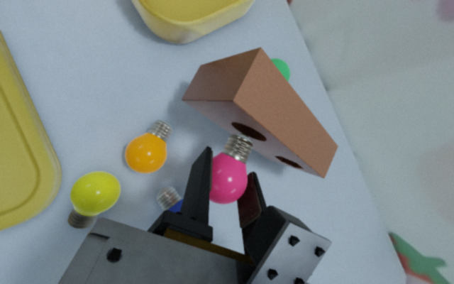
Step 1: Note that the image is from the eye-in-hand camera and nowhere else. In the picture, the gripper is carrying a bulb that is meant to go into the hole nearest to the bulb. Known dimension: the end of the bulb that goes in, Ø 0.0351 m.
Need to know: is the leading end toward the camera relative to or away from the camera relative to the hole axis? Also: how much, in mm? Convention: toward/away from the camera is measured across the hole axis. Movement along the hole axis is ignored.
Can't tell exactly from this view: probably between 17 mm toward and 1 mm away. I'd look again from closer, or from another side.

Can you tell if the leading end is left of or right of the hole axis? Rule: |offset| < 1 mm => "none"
left
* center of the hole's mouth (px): [248, 131]
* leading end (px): [244, 134]
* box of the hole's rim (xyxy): [231, 122, 266, 141]
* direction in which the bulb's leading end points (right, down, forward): [0.44, -0.89, 0.11]
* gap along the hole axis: 4 mm
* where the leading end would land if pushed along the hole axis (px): [246, 130]
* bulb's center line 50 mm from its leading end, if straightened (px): [220, 183]
